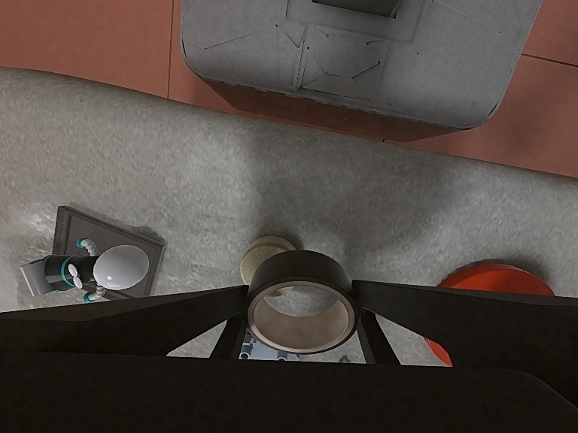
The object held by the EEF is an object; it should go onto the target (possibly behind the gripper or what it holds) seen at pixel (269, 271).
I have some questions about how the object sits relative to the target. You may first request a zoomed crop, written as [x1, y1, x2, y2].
[190, 190, 390, 390]
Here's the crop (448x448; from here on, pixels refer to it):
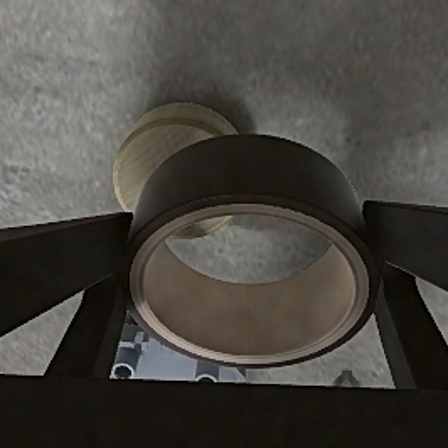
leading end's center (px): (247, 223)
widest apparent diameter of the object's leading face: 222 px
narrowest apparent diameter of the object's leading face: 163 px
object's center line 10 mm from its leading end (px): (247, 261)
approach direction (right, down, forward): [0.05, -0.24, 0.97]
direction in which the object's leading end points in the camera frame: [0.05, -0.45, 0.89]
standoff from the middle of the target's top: 8.4 mm
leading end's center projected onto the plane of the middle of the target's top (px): (247, 202)
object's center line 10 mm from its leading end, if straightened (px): (247, 252)
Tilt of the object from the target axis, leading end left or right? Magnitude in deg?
2° left
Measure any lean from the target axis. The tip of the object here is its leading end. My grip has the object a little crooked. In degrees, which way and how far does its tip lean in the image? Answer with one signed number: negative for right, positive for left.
2°
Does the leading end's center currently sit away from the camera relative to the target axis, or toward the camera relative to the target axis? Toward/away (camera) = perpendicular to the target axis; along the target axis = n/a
away
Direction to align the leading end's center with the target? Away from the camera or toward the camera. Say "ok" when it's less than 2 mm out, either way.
toward
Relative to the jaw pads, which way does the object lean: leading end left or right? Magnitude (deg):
0°
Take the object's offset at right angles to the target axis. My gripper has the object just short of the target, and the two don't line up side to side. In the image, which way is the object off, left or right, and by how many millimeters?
Right, 16.8 mm
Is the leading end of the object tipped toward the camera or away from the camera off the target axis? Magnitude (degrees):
13° toward
